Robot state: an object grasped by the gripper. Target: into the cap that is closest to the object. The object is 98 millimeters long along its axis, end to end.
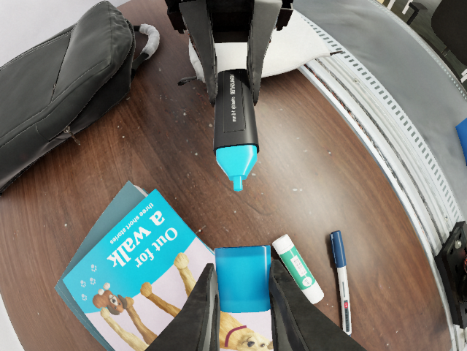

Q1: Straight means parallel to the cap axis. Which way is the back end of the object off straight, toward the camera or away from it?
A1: Away from the camera, by 8°.
